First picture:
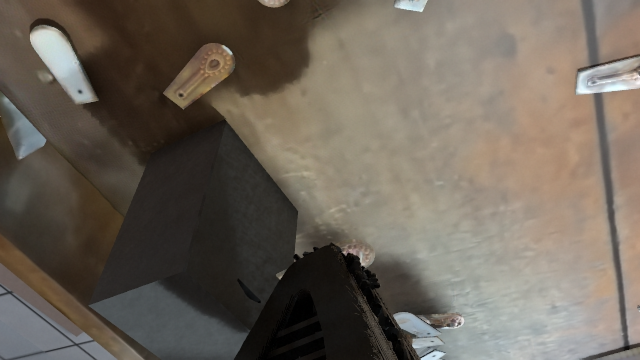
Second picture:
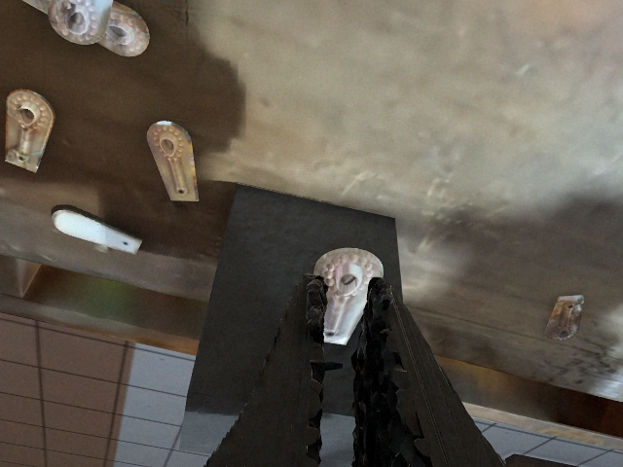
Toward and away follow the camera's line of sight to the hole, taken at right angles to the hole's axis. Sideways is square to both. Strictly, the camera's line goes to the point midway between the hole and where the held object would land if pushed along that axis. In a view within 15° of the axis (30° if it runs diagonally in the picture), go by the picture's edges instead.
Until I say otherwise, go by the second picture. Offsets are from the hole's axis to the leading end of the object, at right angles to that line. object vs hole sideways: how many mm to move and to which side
0.7 mm, right
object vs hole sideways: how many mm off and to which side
0.7 mm, left
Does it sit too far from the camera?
No.
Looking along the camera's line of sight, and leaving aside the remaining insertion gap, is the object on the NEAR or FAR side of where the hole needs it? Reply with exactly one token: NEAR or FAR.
NEAR
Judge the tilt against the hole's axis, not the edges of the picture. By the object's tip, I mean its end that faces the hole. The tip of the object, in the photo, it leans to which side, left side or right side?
right
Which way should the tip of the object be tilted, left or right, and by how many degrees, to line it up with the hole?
Left, 4 degrees
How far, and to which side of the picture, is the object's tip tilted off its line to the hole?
4° to the right
